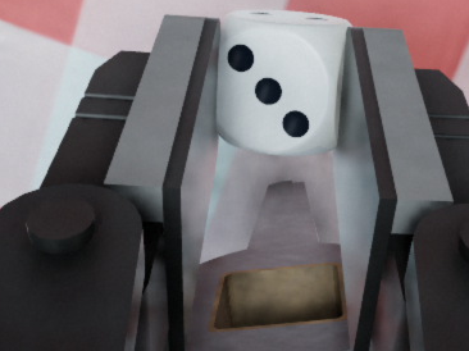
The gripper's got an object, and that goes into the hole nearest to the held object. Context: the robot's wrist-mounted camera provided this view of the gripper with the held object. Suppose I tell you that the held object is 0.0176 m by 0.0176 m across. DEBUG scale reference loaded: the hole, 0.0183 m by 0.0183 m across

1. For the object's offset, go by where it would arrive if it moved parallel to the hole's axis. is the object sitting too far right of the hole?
yes
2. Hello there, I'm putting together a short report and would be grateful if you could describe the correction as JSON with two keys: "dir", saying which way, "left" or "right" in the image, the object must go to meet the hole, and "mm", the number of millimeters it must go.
{"dir": "left", "mm": 2.6}
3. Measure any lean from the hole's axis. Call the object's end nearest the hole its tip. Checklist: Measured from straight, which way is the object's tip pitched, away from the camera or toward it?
The tip is pitched 2° away from the camera.
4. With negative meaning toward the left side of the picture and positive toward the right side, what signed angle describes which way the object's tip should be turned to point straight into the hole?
+9°
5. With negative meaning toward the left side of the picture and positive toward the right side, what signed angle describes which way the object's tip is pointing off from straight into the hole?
-9°
